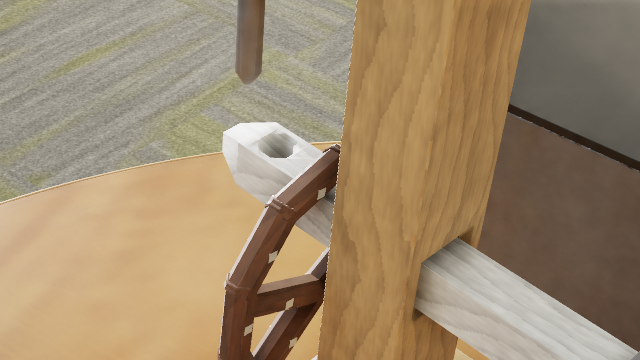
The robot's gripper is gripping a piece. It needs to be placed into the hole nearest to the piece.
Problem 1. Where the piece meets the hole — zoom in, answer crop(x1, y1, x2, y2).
crop(90, 0, 360, 270)
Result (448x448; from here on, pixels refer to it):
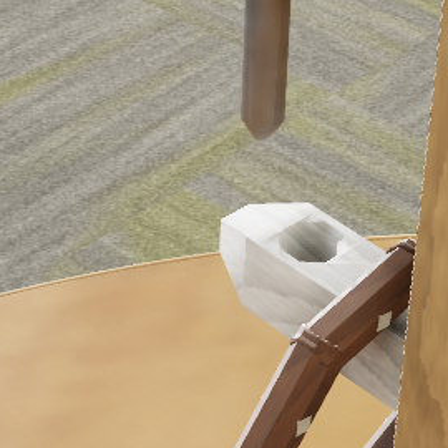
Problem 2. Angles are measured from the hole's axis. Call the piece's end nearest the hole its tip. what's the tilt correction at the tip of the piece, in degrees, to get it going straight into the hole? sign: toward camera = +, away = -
+4°
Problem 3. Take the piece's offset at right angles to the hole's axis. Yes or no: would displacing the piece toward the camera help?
Yes
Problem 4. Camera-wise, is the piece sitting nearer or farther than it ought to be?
farther
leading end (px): (262, 136)
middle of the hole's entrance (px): (312, 241)
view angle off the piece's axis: 52 deg
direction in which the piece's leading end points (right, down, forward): [-0.08, 0.73, 0.68]
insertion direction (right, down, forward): [-0.08, 0.78, 0.62]
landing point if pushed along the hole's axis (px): (257, 222)
